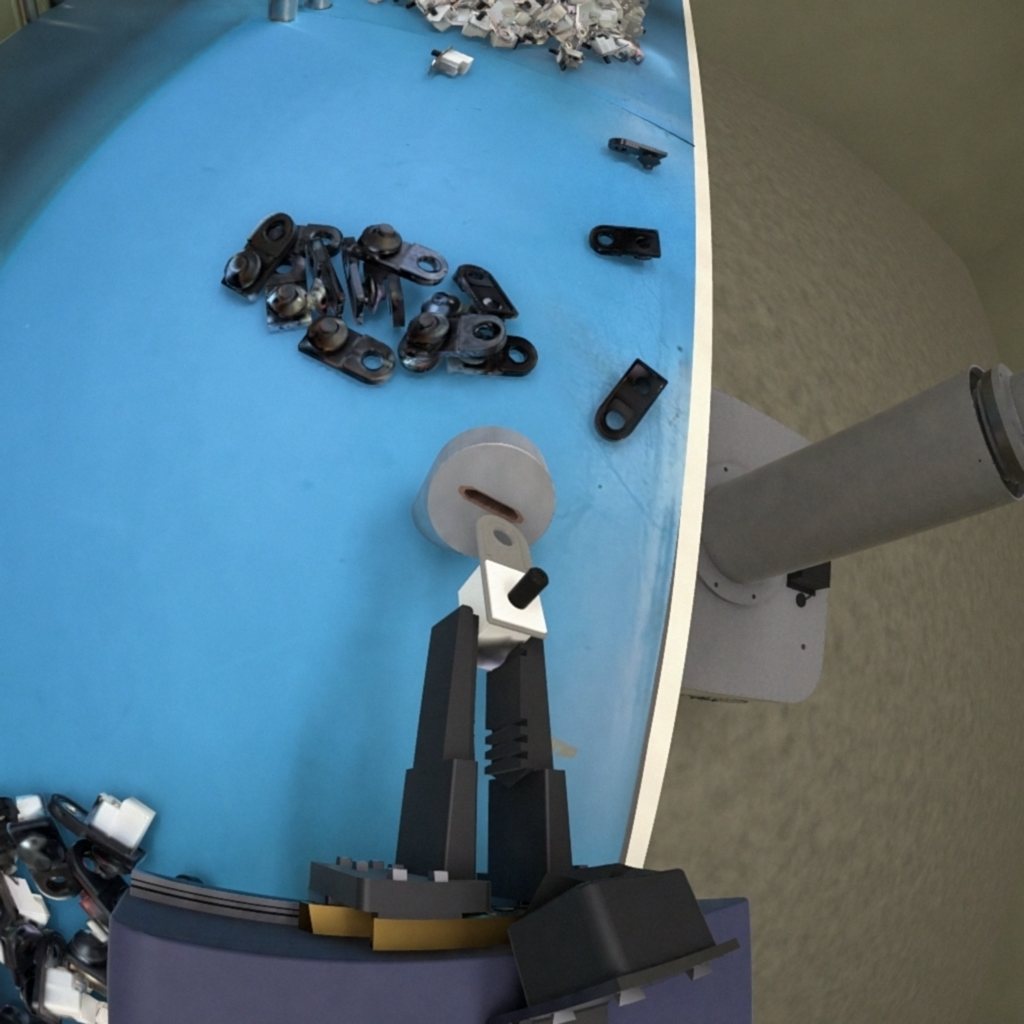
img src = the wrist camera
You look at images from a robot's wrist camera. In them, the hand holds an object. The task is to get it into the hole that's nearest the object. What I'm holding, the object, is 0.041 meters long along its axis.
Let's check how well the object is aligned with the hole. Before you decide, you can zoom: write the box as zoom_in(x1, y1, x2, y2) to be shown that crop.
zoom_in(370, 420, 630, 680)
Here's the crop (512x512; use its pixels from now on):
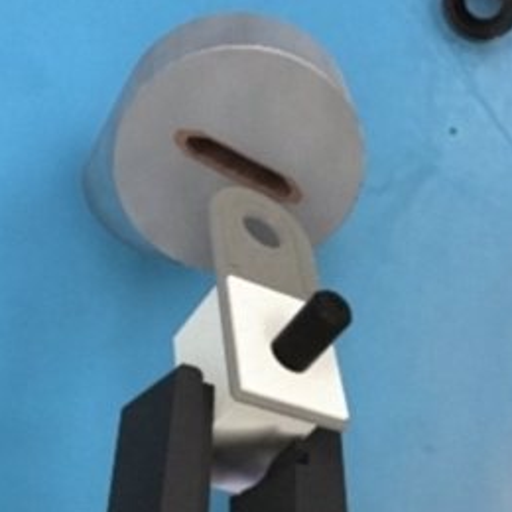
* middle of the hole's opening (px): (239, 167)
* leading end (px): (254, 193)
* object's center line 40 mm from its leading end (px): (291, 410)
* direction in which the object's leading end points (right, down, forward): [-0.13, -0.64, 0.76]
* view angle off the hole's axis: 26°

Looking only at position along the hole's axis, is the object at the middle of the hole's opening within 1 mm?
no
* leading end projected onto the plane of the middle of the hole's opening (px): (251, 165)

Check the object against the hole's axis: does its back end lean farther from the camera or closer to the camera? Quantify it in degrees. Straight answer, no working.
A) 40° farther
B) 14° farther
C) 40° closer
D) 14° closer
B

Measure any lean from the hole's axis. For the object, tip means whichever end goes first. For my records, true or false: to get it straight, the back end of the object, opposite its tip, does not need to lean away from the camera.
True

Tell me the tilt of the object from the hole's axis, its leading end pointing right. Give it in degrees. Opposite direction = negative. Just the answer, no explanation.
-2

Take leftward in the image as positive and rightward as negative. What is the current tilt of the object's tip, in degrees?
2°

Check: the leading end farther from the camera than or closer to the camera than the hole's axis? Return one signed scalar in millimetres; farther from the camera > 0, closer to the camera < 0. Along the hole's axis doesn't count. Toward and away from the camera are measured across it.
-0.1
